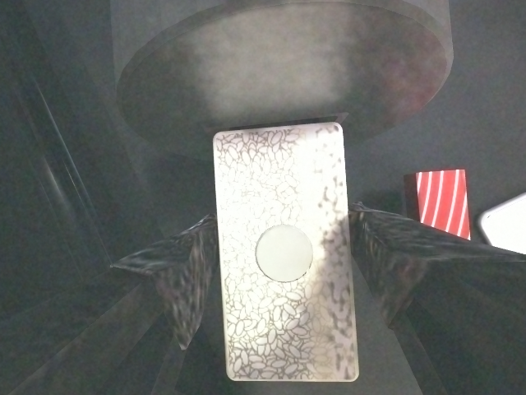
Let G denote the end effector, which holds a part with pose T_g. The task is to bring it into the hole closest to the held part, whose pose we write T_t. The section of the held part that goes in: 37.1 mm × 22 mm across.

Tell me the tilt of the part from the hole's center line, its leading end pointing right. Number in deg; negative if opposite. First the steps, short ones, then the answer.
Leading end at (275, 138)
50 mm back along its center line: (284, 286)
If it were straight, that would be at (286, 286)
The difference has a component of 1.8 px left
At about 2.99 px/mm, that's 1.8 / 2.99 = 0.6 mm
Its rear end leans asin(0.6 / 50) = 1° that way, so its leading end points right
=> 1

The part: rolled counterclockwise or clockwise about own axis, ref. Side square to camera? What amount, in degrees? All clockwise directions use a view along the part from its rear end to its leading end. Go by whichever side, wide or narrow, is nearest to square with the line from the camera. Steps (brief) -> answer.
Across its leading end, its midline runs from (222, 143) to (329, 134)
Square to the camera, that would run from (223, 143) to (329, 133)
So it's rolled about 2° clockwise
=> Clockwise, 2°

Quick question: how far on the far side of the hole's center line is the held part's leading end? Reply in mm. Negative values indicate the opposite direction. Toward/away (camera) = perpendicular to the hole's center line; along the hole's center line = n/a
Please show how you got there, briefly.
Leading end at (275, 138), hole at (274, 136)
Gap along the axis ≈ 3.1 mm
Pushed straight in, it lands at (274, 129)
Its miss has a component of 6.5 px toward the camera
Scale that way ≈ 1.04 px/mm
Offset = 6.5 / 1.04 = 6.2 mm
=> -6.2

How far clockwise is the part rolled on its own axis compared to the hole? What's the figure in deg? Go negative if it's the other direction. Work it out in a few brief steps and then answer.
Across its leading end, its midline runs from (222, 143) to (329, 134)
Matched to the hole, that would run from (223, 143) to (329, 133)
So it's rolled about 1° clockwise
=> 1

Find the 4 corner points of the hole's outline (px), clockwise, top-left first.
(212, 129), (339, 115), (319, 141), (231, 150)

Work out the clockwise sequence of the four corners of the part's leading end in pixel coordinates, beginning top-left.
(211, 130), (342, 119), (320, 144), (230, 151)

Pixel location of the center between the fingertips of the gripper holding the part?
(280, 214)

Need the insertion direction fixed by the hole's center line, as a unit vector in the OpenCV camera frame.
[-0.08, -1.00, 0.02]

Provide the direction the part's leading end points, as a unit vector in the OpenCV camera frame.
[-0.06, -1.00, 0.02]
